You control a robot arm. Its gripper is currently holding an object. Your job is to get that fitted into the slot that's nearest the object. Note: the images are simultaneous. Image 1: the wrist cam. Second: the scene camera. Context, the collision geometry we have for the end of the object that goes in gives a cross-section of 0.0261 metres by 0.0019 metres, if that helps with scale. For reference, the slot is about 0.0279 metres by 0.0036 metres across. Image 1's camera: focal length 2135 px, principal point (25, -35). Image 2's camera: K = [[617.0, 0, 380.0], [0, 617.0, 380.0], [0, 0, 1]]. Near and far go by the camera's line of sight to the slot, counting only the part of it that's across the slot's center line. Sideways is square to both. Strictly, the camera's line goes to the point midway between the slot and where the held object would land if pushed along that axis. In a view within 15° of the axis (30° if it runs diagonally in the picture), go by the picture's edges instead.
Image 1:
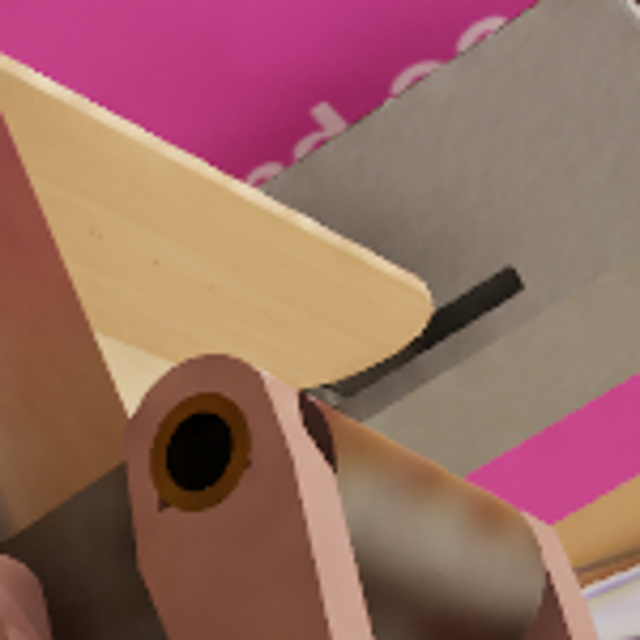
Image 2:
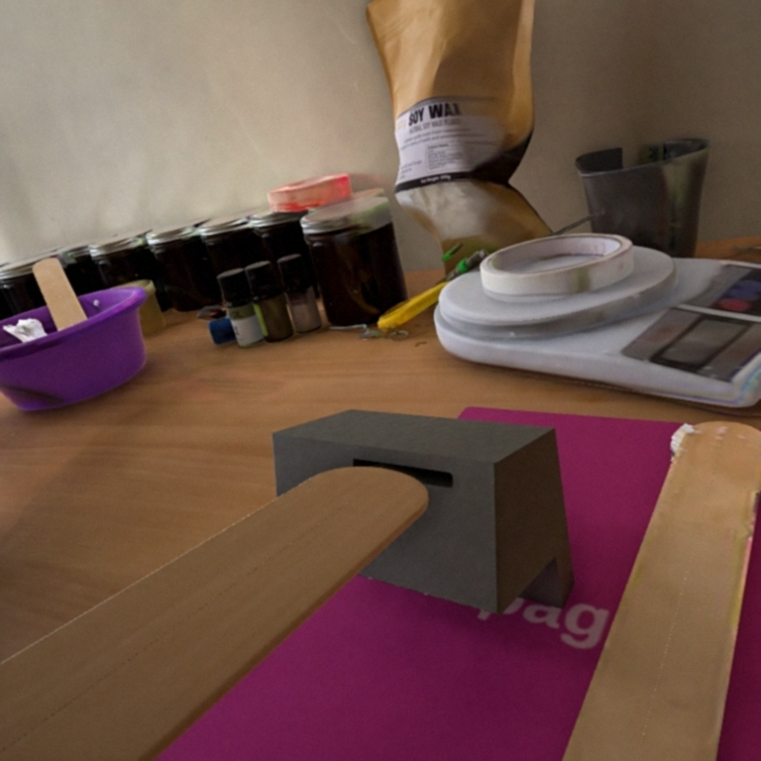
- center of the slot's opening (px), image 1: (421, 337)
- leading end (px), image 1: (374, 358)
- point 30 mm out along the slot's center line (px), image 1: (320, 275)
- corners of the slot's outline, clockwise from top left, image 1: (319, 383), (512, 263), (526, 288), (332, 409)
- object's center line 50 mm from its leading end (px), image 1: (134, 244)
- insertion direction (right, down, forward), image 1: [0.51, 0.36, 0.78]
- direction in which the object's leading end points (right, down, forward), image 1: [0.60, 0.36, 0.72]
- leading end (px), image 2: (394, 473)
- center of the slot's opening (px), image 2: (400, 472)
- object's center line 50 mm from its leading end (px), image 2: (233, 587)
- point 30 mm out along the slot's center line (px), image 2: (315, 513)
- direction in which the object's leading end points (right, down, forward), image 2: [0.50, -0.21, 0.84]
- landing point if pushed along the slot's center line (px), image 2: (415, 463)
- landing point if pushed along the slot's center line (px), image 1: (402, 374)

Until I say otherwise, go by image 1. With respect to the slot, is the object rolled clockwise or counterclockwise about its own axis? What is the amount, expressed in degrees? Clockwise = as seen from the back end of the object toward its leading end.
clockwise, 7°

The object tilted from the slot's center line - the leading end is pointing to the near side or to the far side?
near side

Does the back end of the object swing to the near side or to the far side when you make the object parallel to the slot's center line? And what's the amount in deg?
near side, 6°

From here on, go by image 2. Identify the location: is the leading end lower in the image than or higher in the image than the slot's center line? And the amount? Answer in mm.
higher, 0.3 mm
